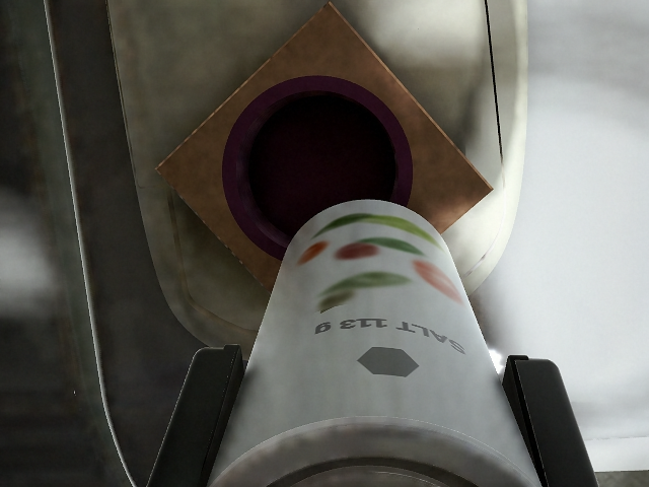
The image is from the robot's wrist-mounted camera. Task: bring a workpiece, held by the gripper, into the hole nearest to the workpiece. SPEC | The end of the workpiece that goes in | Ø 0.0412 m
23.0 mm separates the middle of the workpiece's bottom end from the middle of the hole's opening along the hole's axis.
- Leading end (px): (367, 283)
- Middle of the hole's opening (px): (316, 174)
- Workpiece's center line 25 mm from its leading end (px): (368, 331)
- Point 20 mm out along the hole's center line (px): (309, 177)
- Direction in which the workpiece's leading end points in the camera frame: [0.05, -0.32, 0.95]
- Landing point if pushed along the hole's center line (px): (367, 265)
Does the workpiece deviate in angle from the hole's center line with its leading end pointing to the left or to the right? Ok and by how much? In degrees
Left, 1°
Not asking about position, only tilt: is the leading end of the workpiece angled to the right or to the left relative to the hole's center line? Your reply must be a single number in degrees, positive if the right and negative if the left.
-1
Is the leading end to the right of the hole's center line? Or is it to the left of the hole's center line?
Right
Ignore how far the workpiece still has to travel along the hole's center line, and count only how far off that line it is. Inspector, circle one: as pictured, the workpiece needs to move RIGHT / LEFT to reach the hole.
Left
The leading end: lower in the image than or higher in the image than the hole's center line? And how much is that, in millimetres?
Lower, 25 mm
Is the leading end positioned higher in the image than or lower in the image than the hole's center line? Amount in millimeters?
Lower, 25 mm
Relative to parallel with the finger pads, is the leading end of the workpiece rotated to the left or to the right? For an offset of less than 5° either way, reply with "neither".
neither
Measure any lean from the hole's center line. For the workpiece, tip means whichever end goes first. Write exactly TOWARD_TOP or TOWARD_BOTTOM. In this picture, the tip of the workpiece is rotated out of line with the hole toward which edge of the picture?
TOWARD_TOP
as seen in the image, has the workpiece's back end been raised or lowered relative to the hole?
it's been lowered.
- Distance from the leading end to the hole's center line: 28 mm
